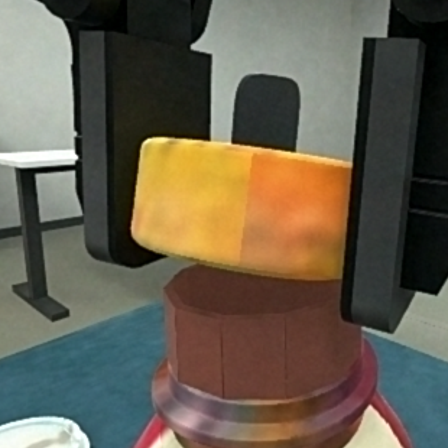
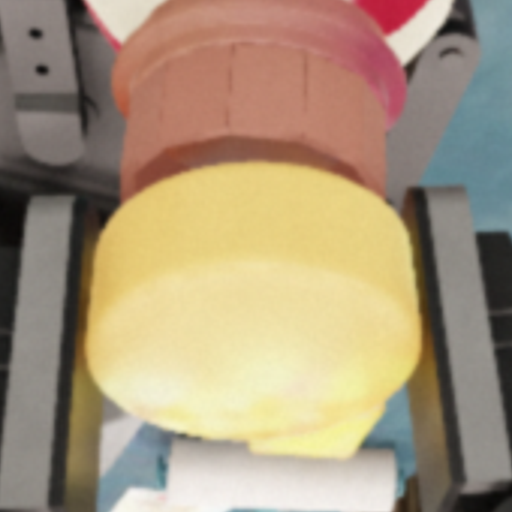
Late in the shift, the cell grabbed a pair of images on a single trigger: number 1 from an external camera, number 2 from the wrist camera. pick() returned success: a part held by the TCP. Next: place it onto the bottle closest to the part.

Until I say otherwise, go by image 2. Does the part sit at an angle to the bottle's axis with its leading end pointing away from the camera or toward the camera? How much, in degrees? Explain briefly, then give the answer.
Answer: If it were straight, the part would be seen about 63° from end-on
It's seen about 54° from end-on
Its tail end leans 63 - 54 = 9° toward the camera, so its leading end points away from the camera
Answer: away, 9°
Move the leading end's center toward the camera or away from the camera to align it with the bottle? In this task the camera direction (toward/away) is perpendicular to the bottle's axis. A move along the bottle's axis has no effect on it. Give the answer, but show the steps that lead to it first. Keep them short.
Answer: Image 2: leading end at (257, 252), bottle at (252, 204)
Image 1: leading end at (262, 251), bottle at (267, 275)
Let g be the gap along the axis, d the offset away from image 2's camera, and s the offset to the right in image 2
s ≈ 1.1 mm
In image 2 it looks 5.9 mm out along the axis: 0.87 g + 0.49 d = 5.9
In image 1 it looks 3.9 mm out along the axis: 0.94 g - 0.28 d - 0.19 s = 3.9
Solving: g = 5.2 mm, d = 2.8 mm
Answer: toward
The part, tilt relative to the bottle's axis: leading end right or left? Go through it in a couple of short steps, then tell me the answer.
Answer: Leading end at (257, 252)
10 mm back along its center line: (259, 320)
If it were straight, that would be at (252, 326)
The difference has a component of 6.7 px right
At about 8.41 px/mm, that's 6.7 / 8.41 = 0.8 mm
Its tail end leans asin(0.8 / 10) = 5° that way, so its leading end points left
Answer: left
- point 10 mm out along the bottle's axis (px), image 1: (265, 219)
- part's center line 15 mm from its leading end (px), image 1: (273, 162)
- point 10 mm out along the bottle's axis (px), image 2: (246, 276)
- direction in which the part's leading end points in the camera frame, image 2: [-0.08, -0.77, 0.64]
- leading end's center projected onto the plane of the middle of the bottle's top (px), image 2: (260, 215)
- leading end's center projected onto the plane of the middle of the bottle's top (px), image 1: (263, 281)
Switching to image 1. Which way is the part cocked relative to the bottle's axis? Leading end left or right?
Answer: left
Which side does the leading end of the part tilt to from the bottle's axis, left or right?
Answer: left
